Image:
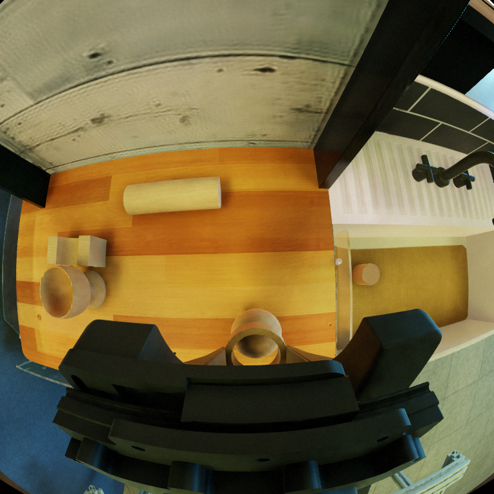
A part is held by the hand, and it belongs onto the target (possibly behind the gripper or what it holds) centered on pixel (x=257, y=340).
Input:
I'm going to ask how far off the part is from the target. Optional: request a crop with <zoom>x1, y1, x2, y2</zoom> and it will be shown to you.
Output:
<zoom>220, 290, 320, 390</zoom>
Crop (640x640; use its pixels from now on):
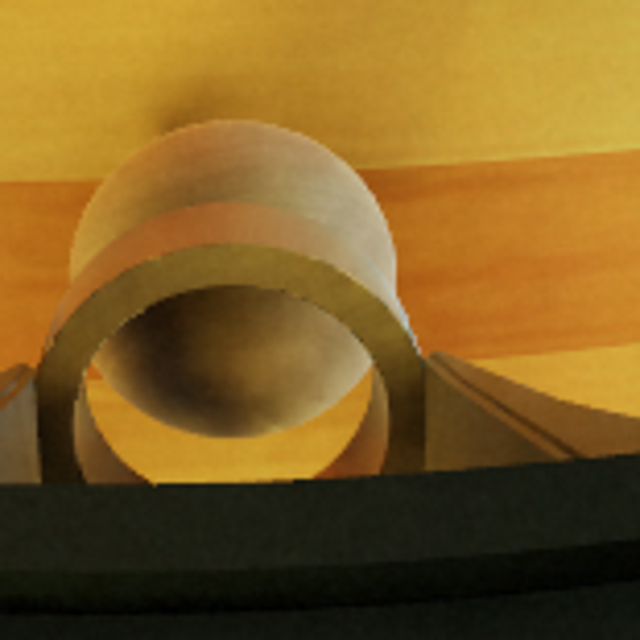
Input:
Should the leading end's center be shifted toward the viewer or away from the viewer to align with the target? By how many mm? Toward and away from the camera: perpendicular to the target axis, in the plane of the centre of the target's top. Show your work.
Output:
Leading end at (229, 375), target at (241, 321)
Gap along the axis ≈ 3.2 mm
Pushed straight on, it lands at (227, 367)
Its miss has a component of 42.1 px away from the viewer
Scale that way ≈ 8.3 px/mm
Offset = 42.1 / 8.3 = 5.1 mm
So: toward, 5.1 mm
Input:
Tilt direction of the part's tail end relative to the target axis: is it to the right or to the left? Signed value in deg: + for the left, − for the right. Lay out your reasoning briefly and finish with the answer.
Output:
Leading end at (229, 375)
10 mm back along its center line: (230, 410)
If it were straight, that would be at (233, 403)
The difference has a component of 4.3 px to the left
At about 9.59 px/mm, that's 4.3 / 9.59 = 0.4 mm
Its tail end leans asin(0.4 / 10) = 2° that way, so its leading end points to the right
So: 2
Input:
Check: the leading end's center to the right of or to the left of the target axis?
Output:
left
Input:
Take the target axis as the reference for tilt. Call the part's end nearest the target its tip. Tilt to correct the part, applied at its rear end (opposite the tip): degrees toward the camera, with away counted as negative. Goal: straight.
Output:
4°
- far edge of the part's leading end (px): (260, 532)
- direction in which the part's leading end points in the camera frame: [0.02, 0.04, 1.00]
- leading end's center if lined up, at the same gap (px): (243, 329)
